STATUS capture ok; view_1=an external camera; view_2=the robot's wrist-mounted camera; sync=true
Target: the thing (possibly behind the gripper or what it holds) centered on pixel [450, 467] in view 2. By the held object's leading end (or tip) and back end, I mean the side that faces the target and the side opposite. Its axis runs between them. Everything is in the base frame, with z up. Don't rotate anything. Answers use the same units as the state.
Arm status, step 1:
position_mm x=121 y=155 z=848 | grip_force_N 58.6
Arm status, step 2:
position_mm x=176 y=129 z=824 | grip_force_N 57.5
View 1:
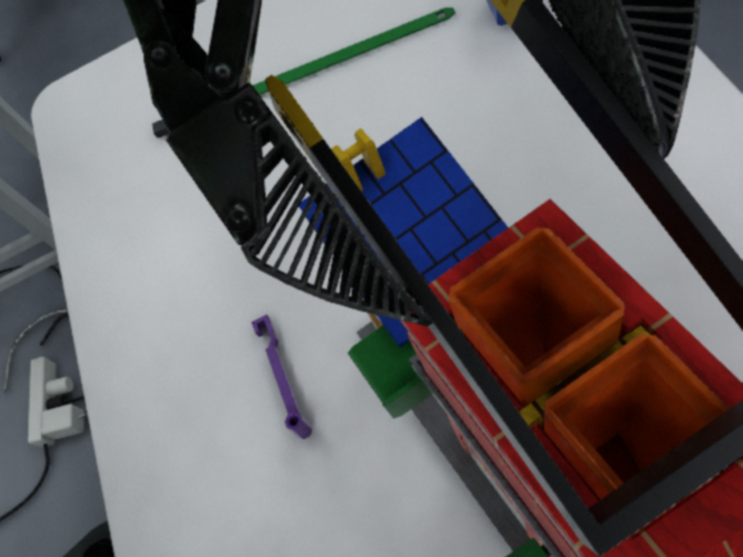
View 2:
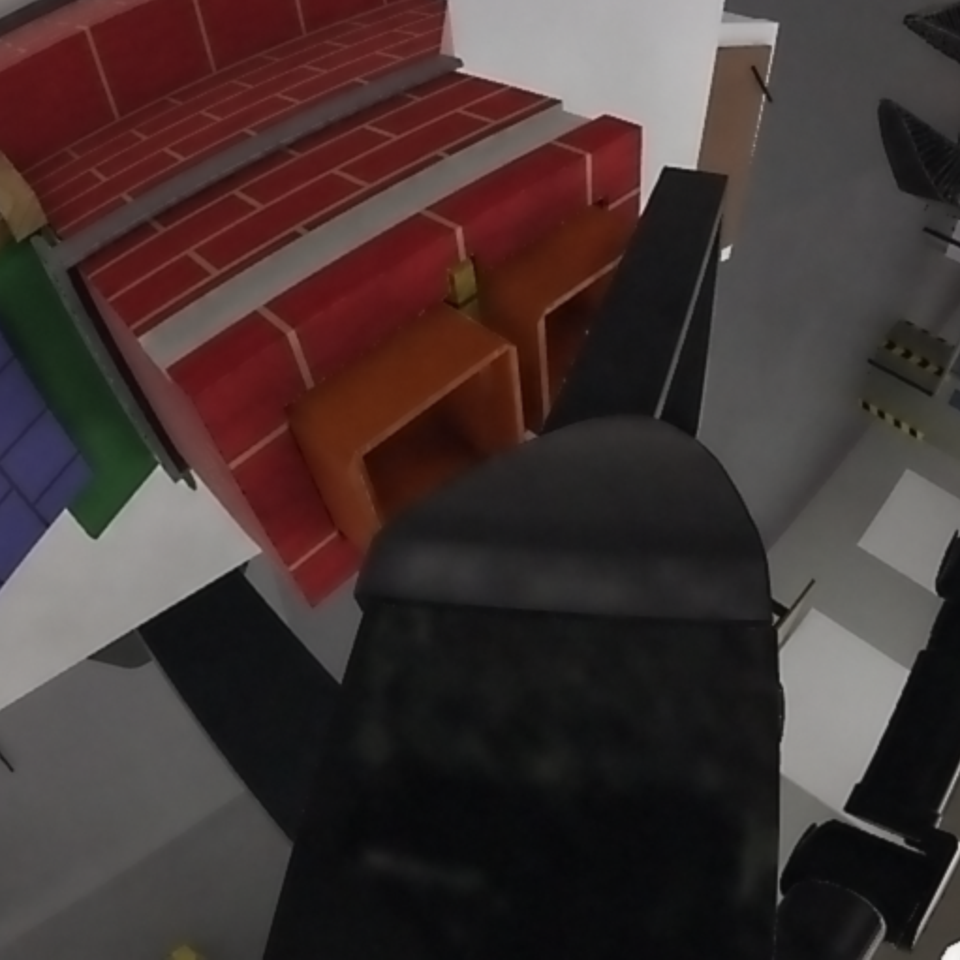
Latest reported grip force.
57.5 N
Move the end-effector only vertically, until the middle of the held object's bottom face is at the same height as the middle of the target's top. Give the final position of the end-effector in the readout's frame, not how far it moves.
x=176 y=129 z=791
